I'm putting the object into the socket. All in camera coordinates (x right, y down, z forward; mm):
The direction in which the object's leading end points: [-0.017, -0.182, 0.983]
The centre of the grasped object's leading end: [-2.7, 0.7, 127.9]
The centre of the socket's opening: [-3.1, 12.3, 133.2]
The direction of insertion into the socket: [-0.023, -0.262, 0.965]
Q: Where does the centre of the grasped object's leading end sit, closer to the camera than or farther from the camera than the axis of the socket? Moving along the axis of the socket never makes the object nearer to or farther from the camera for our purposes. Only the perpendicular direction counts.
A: closer
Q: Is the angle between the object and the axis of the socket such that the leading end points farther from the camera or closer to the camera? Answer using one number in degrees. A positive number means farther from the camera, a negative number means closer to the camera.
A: +5
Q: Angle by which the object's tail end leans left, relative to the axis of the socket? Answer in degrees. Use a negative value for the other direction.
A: 0
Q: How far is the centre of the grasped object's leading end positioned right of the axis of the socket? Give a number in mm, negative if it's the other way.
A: +0.3
